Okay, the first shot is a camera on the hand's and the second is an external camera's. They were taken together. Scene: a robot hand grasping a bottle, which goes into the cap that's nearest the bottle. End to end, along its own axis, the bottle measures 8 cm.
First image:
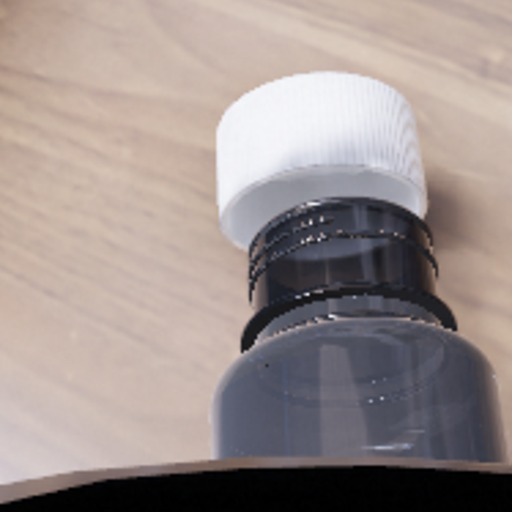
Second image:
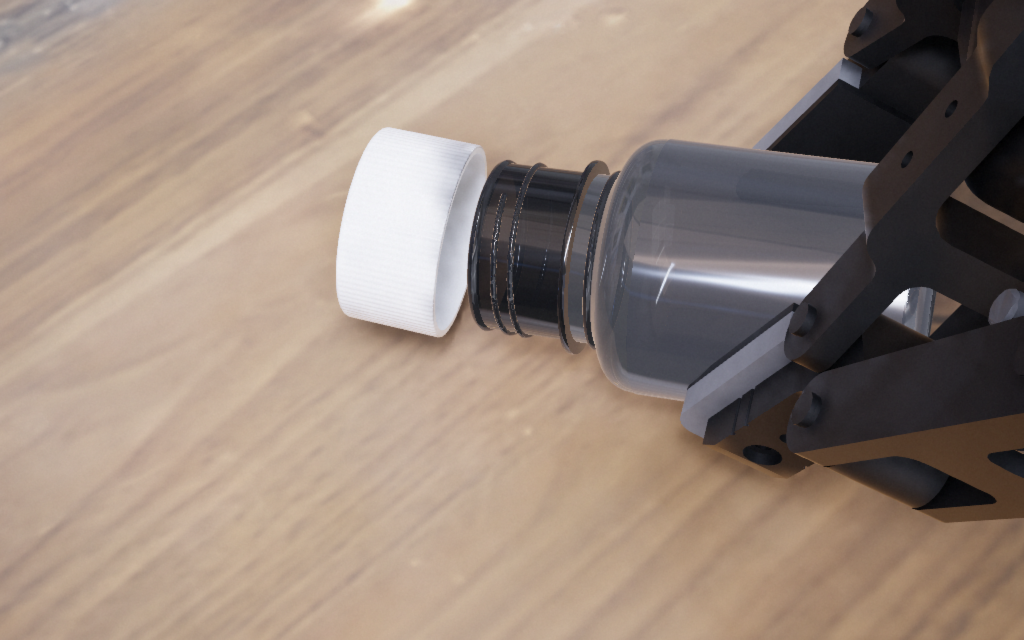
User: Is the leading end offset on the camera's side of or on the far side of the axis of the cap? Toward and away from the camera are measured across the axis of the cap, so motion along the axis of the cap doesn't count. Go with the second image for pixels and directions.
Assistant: far side
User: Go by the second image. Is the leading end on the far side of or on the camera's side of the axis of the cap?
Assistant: far side
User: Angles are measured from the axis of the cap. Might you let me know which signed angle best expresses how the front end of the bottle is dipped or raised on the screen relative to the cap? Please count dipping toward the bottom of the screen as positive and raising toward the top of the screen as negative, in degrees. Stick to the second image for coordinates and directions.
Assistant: +4°
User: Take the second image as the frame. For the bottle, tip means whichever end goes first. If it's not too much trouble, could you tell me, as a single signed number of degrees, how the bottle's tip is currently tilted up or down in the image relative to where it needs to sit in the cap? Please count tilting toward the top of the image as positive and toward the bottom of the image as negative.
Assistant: -4°
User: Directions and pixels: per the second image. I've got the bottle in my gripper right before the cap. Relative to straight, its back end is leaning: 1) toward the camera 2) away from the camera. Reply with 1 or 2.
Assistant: 1
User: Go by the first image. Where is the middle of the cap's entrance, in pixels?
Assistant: (324, 217)
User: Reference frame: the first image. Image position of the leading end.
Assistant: (340, 249)
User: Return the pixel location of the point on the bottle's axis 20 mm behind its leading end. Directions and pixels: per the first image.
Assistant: (350, 350)
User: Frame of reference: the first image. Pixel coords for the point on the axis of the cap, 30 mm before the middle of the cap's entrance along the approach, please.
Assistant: (340, 379)
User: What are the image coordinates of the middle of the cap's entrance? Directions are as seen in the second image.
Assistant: (460, 241)
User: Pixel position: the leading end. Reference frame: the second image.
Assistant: (493, 245)
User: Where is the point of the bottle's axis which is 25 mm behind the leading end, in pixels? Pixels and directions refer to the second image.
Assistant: (622, 262)
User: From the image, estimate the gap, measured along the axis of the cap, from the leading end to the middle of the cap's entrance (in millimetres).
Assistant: 5.6
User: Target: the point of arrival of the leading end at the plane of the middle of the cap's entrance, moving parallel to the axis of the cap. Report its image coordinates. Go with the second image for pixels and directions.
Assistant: (464, 239)
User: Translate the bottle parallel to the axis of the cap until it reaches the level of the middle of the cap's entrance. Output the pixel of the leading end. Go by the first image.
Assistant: (338, 221)
